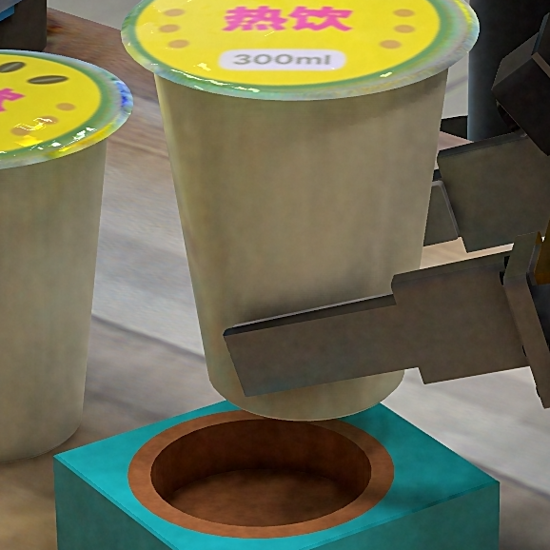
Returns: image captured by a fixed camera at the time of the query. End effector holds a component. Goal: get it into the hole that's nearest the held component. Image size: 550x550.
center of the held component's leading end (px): [306, 375]
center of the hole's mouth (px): [261, 471]
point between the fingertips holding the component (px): [266, 298]
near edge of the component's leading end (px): [307, 423]
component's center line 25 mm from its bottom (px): [305, 295]
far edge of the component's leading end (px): [305, 330]
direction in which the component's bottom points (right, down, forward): [0.01, 0.89, 0.46]
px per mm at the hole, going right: 3.7
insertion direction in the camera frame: [0.01, 0.90, 0.44]
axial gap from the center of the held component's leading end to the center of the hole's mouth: 17 mm
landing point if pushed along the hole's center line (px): [307, 431]
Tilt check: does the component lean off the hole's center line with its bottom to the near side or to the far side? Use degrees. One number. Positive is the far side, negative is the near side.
1
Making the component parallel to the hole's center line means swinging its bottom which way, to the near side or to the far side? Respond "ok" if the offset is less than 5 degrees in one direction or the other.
ok
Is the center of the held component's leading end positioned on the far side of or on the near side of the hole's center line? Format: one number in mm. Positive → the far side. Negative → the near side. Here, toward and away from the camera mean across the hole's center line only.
23
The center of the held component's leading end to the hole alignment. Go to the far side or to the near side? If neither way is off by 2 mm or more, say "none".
near side
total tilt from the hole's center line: 1 degree
